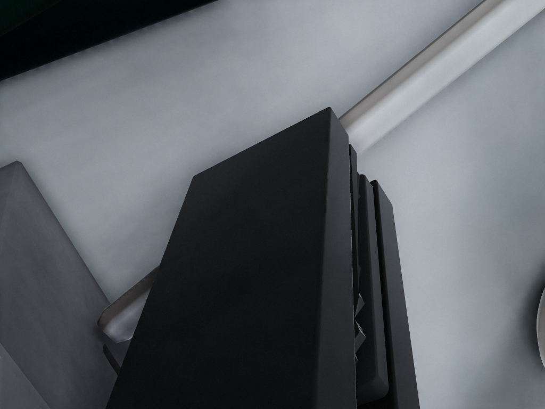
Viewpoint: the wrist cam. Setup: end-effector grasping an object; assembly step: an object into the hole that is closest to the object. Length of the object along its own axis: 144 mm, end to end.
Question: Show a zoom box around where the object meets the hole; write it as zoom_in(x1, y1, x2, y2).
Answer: zoom_in(0, 199, 210, 409)
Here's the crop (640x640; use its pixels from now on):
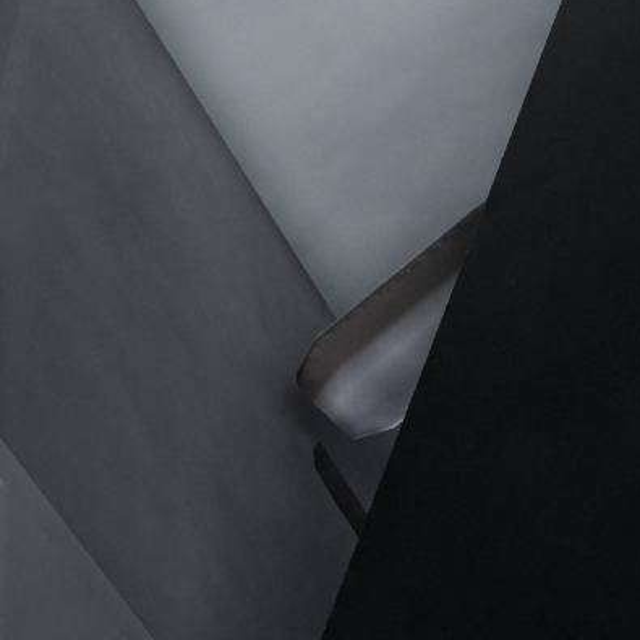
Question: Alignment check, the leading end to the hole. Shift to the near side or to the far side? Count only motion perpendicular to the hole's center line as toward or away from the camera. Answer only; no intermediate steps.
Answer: Far side
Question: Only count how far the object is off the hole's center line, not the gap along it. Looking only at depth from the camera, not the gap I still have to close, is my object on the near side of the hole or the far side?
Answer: It's on the near side.
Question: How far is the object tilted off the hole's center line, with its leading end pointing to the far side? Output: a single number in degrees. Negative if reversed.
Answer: 2
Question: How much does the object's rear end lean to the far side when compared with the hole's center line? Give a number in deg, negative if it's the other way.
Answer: -2
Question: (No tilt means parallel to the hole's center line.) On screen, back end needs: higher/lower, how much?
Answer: Lower, 13°
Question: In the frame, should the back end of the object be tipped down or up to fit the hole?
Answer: down
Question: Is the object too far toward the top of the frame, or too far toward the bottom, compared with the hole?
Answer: Too far toward the top
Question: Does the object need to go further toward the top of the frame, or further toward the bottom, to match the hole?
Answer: Further toward the bottom
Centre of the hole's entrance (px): x=349, y=504
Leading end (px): x=323, y=402
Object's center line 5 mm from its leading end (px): x=390, y=348
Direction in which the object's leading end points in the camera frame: [-0.78, 0.63, -0.07]
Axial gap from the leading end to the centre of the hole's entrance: 2 mm
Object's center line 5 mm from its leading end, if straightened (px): x=400, y=364
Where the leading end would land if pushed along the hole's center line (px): x=291, y=418
